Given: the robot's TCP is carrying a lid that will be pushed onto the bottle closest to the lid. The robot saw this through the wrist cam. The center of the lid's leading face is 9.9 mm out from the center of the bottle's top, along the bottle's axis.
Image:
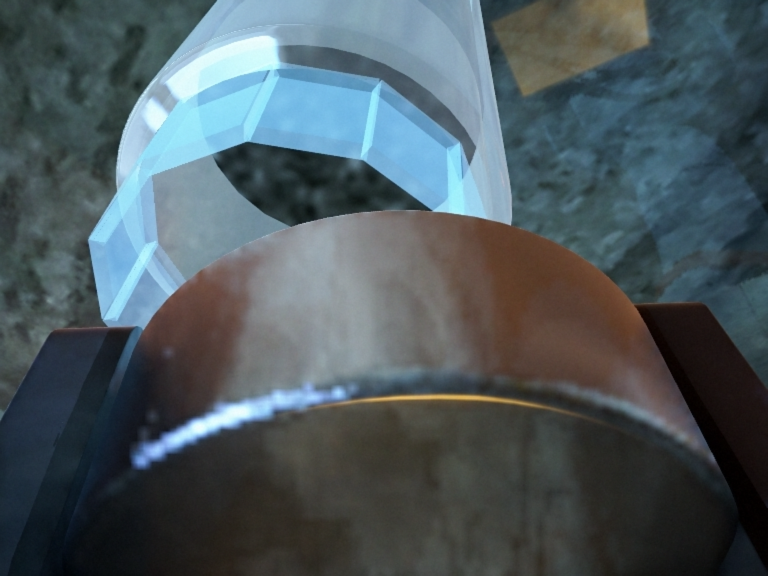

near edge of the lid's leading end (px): (444, 206)
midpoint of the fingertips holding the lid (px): (390, 375)
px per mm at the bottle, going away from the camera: 8.0
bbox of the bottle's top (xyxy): [90, 127, 492, 435]
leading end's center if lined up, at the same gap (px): (272, 392)
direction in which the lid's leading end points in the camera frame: [-0.04, -0.63, 0.78]
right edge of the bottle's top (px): (487, 339)
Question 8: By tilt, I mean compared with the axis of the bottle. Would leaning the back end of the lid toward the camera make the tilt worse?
Yes
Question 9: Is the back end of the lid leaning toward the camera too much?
Yes
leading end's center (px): (393, 425)
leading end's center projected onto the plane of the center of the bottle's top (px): (398, 341)
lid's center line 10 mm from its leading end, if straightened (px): (386, 536)
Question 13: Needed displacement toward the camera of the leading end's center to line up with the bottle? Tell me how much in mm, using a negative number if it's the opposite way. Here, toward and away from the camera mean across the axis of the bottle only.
2.0
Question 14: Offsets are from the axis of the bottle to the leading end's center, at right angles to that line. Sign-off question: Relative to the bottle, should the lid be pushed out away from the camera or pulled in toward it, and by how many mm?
In toward the camera, 2.0 mm
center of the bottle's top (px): (292, 311)
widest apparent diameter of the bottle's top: 408 px
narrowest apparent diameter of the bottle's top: 300 px
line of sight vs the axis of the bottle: 43 deg
